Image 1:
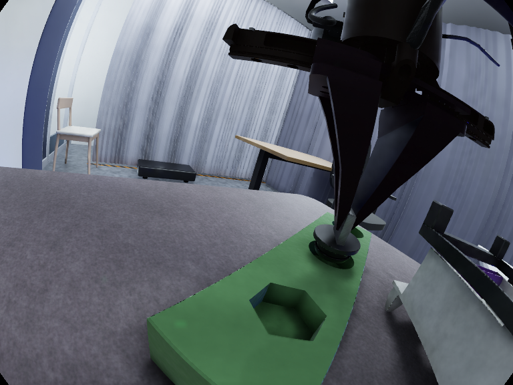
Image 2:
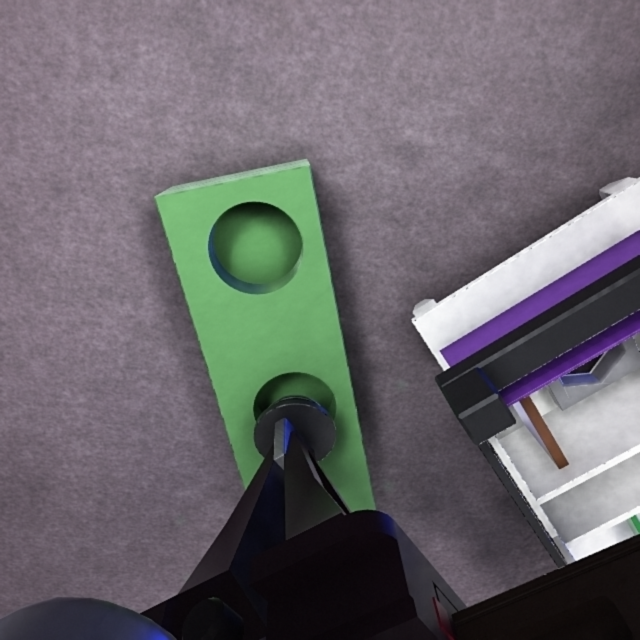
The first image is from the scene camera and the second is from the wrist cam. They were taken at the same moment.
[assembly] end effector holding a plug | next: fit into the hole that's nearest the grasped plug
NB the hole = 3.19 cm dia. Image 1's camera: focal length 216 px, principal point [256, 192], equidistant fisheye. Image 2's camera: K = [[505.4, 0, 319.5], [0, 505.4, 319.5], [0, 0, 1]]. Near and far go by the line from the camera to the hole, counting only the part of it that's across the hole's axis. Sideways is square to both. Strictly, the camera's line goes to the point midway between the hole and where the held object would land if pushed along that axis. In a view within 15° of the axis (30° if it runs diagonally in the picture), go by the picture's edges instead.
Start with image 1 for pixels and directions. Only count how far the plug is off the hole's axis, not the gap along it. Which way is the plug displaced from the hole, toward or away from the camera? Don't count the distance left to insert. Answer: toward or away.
toward

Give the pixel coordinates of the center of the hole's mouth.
[331, 253]

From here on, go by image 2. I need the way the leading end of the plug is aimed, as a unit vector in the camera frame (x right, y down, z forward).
[-0.05, -0.46, 0.89]

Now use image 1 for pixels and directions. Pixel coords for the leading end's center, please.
[330, 253]

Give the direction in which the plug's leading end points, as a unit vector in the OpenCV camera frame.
[-0.21, 0.91, 0.35]

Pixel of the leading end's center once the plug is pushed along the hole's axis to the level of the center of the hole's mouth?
[330, 254]

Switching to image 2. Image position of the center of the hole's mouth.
[295, 409]

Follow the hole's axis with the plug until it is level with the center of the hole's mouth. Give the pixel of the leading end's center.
[294, 415]

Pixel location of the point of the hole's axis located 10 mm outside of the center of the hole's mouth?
[295, 423]

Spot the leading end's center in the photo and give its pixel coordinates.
[294, 416]

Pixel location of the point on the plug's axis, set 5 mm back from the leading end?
[294, 425]

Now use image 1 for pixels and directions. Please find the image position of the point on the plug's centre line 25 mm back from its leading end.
[346, 217]

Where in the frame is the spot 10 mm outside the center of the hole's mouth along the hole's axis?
[338, 240]

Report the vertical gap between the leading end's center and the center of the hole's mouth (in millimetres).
1.2 mm

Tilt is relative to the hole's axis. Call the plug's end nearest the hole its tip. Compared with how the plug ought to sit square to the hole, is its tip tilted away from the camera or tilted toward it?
Away from the camera

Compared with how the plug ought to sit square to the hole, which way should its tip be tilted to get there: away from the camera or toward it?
Toward it
